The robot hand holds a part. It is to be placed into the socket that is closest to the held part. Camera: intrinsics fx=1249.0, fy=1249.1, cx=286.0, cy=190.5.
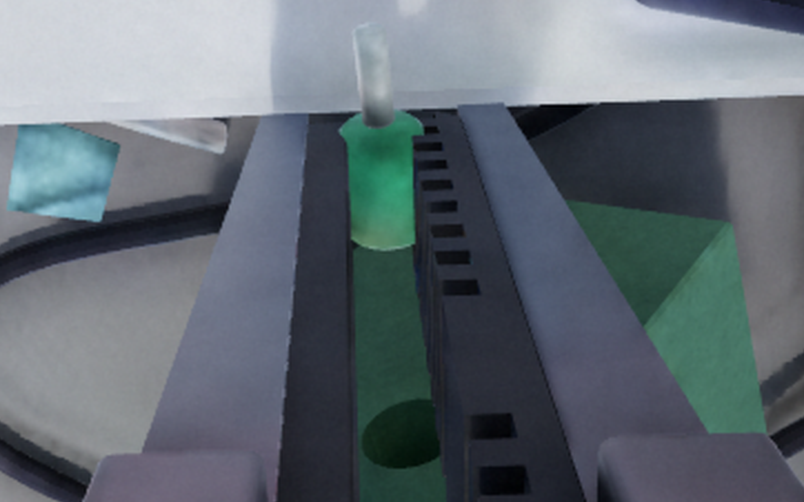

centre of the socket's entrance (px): (410, 432)
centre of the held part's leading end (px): (390, 231)
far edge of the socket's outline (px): (401, 402)
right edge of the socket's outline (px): (460, 417)
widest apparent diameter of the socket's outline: 102 px
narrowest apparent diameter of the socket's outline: 65 px
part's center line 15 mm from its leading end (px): (371, 48)
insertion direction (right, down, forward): [0.30, 0.84, 0.45]
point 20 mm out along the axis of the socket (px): (345, 235)
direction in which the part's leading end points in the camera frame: [0.13, 0.88, 0.45]
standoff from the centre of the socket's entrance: 19.3 mm
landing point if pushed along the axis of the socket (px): (450, 422)
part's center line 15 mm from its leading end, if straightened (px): (335, 56)
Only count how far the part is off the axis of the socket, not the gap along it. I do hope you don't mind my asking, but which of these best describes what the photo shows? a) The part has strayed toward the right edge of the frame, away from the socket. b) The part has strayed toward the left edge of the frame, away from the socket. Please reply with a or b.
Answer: a
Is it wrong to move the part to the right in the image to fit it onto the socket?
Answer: Yes
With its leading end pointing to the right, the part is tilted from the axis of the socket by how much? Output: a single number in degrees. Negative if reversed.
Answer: -10
